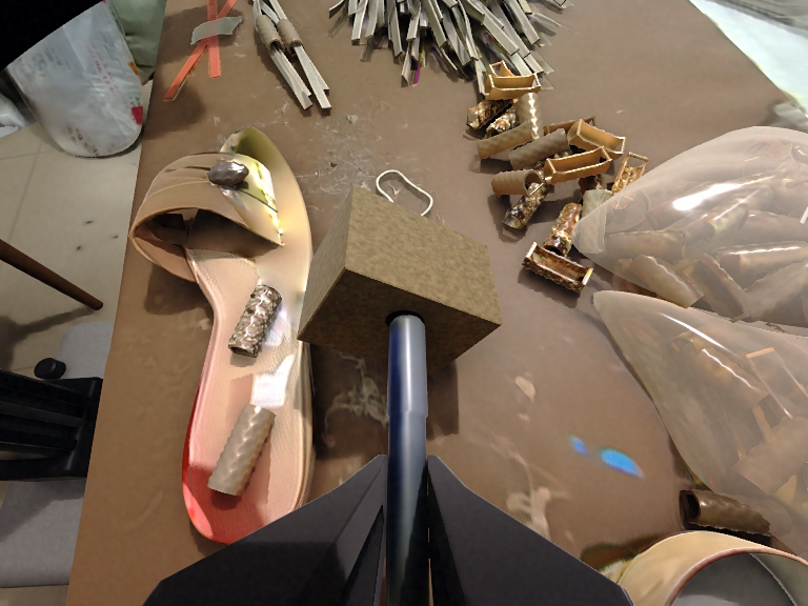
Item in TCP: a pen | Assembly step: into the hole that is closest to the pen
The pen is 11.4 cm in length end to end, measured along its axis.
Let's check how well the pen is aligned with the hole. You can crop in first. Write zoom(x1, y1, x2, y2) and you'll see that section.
zoom(310, 230, 500, 420)
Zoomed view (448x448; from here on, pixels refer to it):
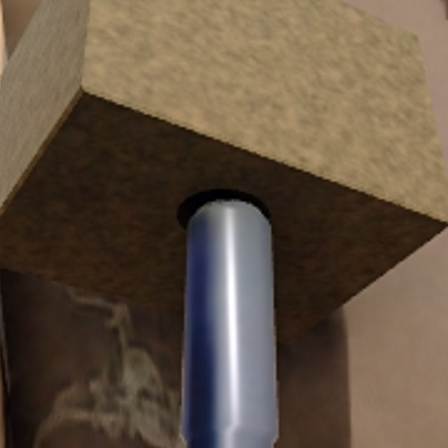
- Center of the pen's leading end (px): [229, 214]

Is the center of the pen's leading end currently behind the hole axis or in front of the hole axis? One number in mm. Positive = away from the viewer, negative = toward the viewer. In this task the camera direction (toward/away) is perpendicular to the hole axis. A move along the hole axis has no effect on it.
-3

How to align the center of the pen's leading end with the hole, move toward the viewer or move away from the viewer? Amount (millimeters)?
Away, 3 mm
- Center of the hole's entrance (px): [223, 216]
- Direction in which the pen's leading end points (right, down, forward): [0.00, -0.85, 0.52]

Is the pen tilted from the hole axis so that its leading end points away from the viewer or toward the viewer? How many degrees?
Toward, 6 degrees

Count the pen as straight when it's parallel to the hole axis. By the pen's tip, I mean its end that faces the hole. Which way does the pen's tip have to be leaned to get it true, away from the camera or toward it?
Away
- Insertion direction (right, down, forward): [-0.01, -0.79, 0.61]
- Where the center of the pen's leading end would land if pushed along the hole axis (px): [229, 205]
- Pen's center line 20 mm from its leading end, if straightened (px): [231, 329]
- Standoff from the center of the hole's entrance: 2 mm
